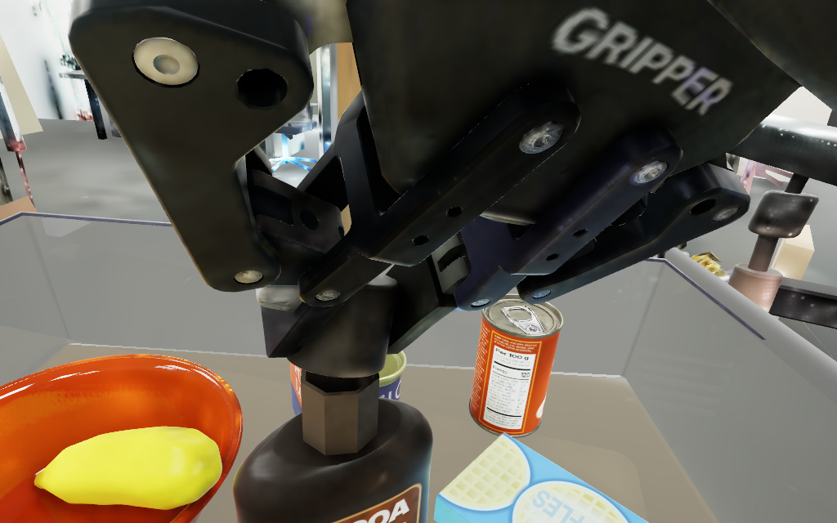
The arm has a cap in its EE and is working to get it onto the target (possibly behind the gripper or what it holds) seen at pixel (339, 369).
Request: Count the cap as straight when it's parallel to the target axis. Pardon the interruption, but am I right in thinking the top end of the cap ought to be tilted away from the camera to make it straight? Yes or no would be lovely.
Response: No
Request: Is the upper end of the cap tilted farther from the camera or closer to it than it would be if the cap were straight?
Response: farther
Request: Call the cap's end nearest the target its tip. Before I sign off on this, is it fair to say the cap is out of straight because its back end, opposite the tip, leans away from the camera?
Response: Yes
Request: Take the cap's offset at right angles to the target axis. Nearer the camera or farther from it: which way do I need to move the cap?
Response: Farther from it.
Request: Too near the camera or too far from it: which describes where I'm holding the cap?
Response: Too near the camera.
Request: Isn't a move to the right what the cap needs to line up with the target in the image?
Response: Yes
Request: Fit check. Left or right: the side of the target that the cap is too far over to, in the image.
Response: Left
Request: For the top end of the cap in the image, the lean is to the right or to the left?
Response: right
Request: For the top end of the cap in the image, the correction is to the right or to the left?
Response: left
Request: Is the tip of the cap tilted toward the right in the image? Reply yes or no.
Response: no
